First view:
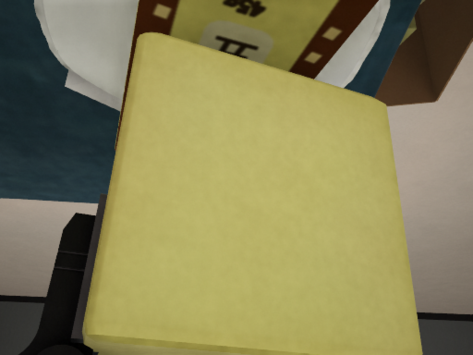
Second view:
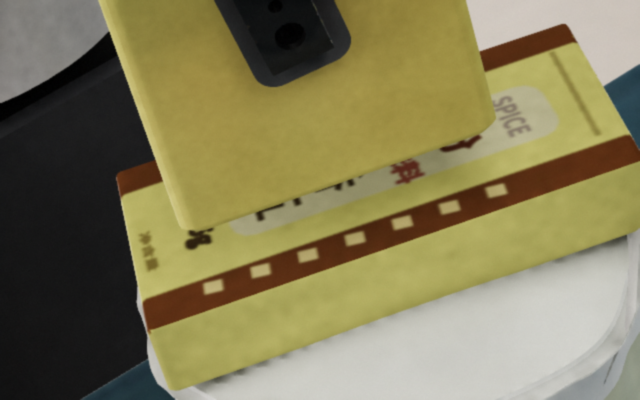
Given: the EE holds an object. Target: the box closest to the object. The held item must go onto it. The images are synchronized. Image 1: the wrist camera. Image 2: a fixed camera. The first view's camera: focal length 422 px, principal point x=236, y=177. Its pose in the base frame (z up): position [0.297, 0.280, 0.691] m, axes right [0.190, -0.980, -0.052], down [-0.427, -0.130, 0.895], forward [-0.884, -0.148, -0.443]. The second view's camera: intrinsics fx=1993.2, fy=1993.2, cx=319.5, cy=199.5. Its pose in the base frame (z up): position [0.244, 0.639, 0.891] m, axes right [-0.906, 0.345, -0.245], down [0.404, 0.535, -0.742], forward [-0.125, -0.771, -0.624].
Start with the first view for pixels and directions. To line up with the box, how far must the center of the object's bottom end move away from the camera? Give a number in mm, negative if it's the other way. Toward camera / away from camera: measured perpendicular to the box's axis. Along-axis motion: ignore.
6
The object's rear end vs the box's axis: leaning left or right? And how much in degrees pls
0°
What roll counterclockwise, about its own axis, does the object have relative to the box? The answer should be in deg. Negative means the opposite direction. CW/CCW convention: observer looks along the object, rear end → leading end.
1
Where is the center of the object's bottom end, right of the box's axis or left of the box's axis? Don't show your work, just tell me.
right
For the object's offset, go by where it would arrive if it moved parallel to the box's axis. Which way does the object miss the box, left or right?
right
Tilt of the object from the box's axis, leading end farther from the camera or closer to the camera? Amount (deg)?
0°
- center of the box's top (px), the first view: x=210, y=94
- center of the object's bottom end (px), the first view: x=232, y=132
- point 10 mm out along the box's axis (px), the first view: x=208, y=116
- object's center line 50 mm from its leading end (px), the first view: x=222, y=281
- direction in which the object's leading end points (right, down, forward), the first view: [0.05, -0.89, 0.45]
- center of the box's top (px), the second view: x=367, y=167
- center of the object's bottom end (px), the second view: x=310, y=99
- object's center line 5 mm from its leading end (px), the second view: x=304, y=83
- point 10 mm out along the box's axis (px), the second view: x=357, y=135
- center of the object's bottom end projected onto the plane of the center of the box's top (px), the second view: x=329, y=161
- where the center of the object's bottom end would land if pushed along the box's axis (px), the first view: x=235, y=86
